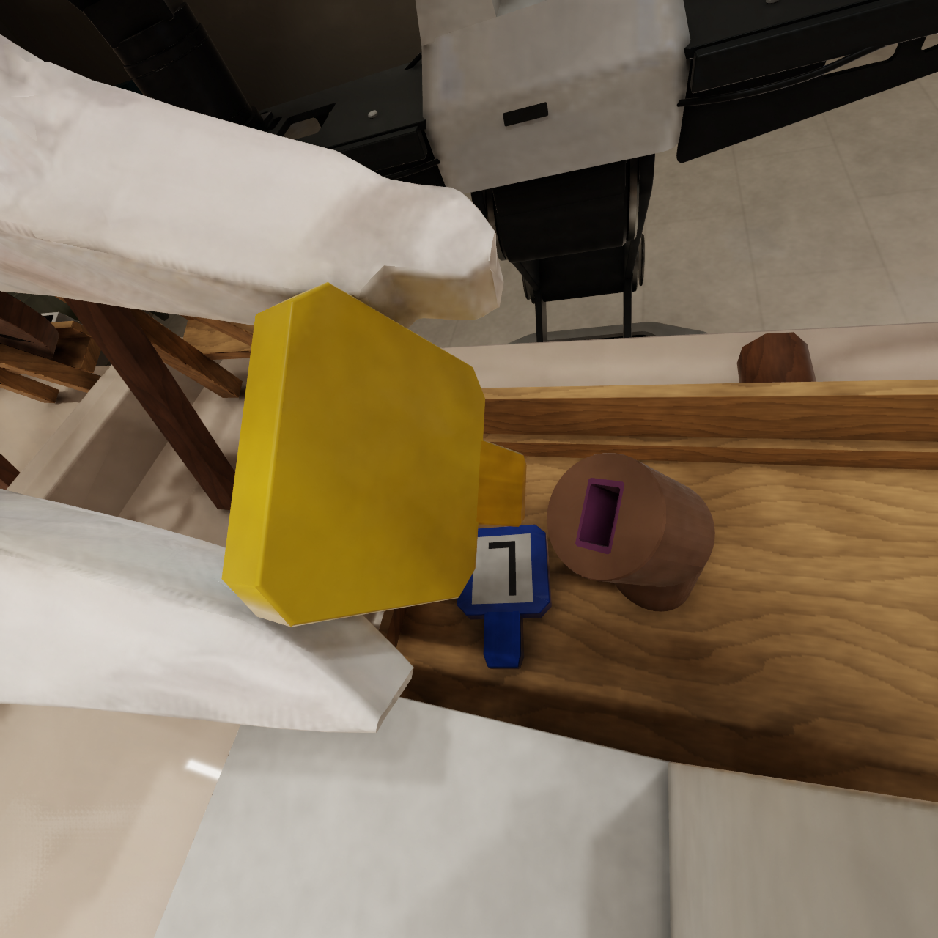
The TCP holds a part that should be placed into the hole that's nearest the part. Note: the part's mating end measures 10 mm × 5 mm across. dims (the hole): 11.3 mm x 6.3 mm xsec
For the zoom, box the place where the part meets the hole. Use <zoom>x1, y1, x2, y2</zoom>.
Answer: <zoom>240, 290, 700, 750</zoom>
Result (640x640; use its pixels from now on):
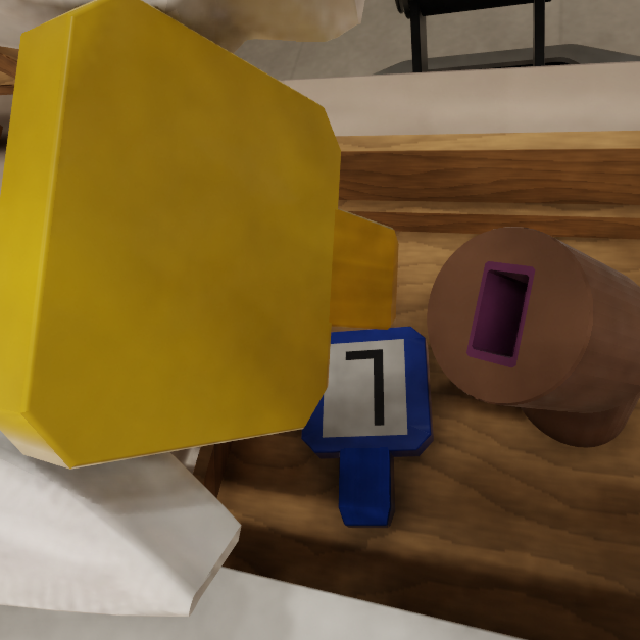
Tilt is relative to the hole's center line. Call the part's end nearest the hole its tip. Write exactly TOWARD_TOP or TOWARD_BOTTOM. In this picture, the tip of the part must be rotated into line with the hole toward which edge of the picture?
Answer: TOWARD_BOTTOM
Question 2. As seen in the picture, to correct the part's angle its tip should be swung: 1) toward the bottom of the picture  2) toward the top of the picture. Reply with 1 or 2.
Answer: 1
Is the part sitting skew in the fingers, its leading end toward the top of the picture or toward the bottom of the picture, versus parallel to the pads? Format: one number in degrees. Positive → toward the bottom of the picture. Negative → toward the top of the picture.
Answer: 0
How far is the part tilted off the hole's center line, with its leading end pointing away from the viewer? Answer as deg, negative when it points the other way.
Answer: +12
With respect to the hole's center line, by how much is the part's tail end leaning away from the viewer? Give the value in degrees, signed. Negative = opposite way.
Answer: -12
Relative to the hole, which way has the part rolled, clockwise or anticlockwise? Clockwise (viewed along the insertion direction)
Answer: anticlockwise
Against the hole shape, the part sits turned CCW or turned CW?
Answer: CCW
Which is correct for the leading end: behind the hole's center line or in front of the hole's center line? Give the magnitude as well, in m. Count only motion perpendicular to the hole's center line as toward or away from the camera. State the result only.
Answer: in front, 0.0021 m
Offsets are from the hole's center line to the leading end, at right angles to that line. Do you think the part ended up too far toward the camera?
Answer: Yes
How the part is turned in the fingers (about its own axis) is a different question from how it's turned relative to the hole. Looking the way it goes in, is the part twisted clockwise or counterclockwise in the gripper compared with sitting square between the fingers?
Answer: It's twisted counterclockwise in the gripper.
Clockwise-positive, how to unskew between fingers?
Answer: +10°
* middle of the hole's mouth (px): [499, 312]
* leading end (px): [384, 280]
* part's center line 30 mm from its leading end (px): [157, 235]
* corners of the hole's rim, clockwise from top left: [488, 269], [529, 275], [512, 358], [471, 348]
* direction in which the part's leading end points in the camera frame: [0.57, 0.14, 0.81]
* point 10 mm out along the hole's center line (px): [459, 300]
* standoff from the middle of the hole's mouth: 0.0270 m
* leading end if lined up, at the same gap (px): [371, 274]
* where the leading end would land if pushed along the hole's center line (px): [512, 318]
